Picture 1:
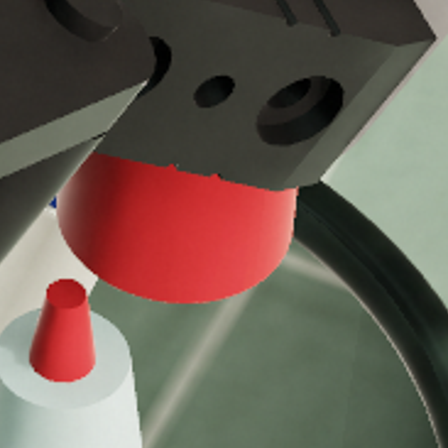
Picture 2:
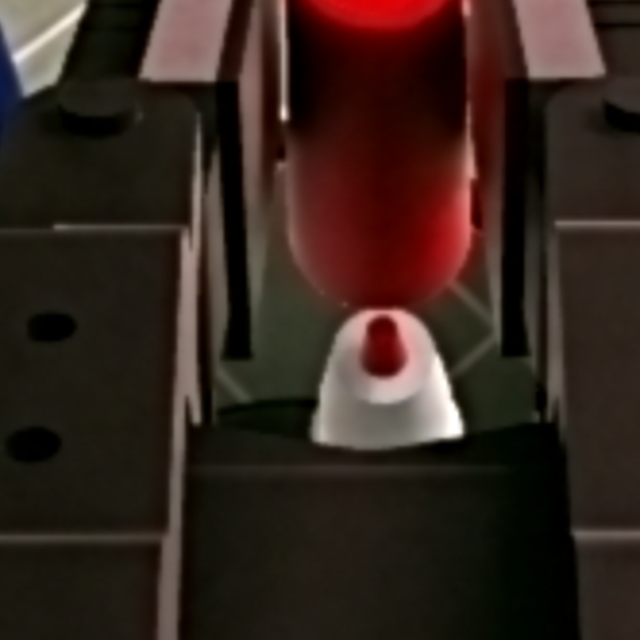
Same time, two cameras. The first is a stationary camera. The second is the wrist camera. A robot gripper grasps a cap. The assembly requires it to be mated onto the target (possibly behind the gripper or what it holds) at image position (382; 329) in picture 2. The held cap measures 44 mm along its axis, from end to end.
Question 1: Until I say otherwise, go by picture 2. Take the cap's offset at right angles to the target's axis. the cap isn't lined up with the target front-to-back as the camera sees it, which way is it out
back, away from the camera
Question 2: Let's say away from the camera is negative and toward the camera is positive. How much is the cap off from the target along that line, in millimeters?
-8 mm
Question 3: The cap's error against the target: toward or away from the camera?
Away
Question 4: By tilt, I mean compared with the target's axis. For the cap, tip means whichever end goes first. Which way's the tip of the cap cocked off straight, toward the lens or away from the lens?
Toward
